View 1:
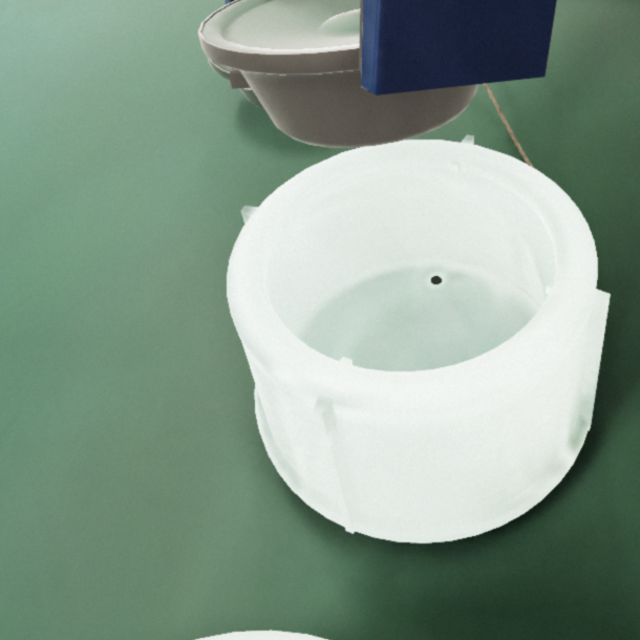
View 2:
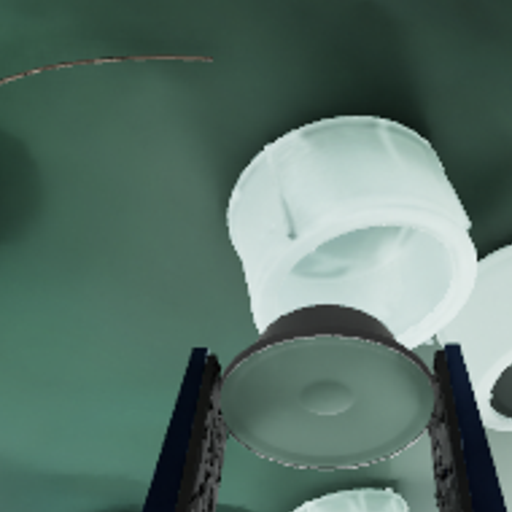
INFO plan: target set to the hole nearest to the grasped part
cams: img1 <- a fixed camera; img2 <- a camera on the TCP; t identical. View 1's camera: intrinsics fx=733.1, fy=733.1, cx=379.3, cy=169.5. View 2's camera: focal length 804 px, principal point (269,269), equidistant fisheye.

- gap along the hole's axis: 18.0 mm
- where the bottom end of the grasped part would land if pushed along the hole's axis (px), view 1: (385,190)
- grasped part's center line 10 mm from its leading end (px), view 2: (326,378)
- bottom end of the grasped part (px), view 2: (326,347)
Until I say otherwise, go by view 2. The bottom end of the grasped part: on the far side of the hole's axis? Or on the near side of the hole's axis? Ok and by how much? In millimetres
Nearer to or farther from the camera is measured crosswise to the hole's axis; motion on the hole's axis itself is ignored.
6.9 mm to the near side
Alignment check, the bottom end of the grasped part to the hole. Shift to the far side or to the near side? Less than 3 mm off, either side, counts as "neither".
far side
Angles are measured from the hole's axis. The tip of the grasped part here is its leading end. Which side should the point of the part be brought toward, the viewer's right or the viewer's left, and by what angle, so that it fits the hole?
The viewer's left, 11°
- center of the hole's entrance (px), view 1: (407,247)
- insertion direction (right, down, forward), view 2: [-0.16, -0.70, 0.69]
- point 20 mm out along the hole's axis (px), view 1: (398,155)
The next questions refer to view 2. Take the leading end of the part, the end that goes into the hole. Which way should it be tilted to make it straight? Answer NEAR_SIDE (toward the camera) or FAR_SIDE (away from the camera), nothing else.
NEAR_SIDE
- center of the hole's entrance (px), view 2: (368,295)
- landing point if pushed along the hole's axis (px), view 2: (312,294)
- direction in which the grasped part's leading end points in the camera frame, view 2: [0.05, -0.68, 0.74]
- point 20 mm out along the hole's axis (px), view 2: (387,352)
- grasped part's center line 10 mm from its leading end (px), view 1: (366,56)
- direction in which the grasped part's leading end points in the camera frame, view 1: [0.14, 0.88, 0.45]
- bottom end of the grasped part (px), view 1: (375,111)
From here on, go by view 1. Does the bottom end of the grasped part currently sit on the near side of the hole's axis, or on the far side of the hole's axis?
far side
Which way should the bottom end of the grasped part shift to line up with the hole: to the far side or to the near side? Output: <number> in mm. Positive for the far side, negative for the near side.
-15.4
